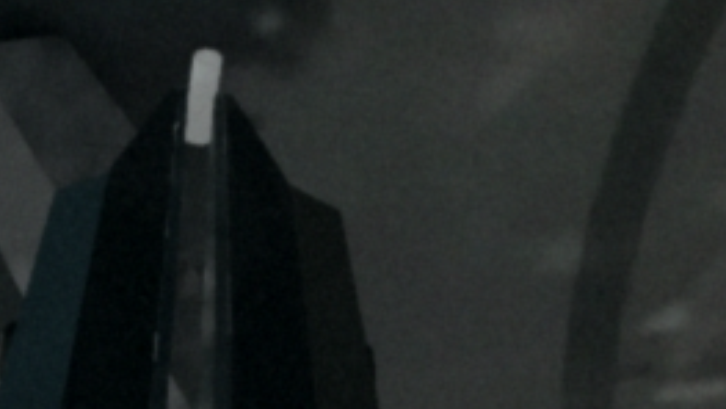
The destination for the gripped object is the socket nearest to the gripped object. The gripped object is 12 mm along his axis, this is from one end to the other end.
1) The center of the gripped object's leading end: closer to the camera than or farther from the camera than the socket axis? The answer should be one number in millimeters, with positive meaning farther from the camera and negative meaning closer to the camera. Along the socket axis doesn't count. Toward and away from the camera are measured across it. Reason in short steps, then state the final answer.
Leading end at (196, 135), socket at (173, 277)
Gap along the axis ≈ 25.6 mm
Pushed straight in, it lands at (156, 284)
Its miss has a component of 12.0 px closer to the camera
Scale that way ≈ 5.31 px/mm
Offset = 12.0 / 5.31 = 2.3 mm
Answer: -2.3
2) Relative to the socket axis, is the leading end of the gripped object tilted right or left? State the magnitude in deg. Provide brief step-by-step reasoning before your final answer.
Leading end at (196, 135)
10 mm back along its center line: (205, 72)
If it were straight, that would be at (213, 71)
The difference has a component of 7.6 px left
At about 7.57 px/mm, that's 7.6 / 7.57 = 1.0 mm
Its rear end leans asin(1.0 / 10) = 6° that way, so its leading end points right
Answer: 6 degrees right
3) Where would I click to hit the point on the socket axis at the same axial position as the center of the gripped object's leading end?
(213, 129)
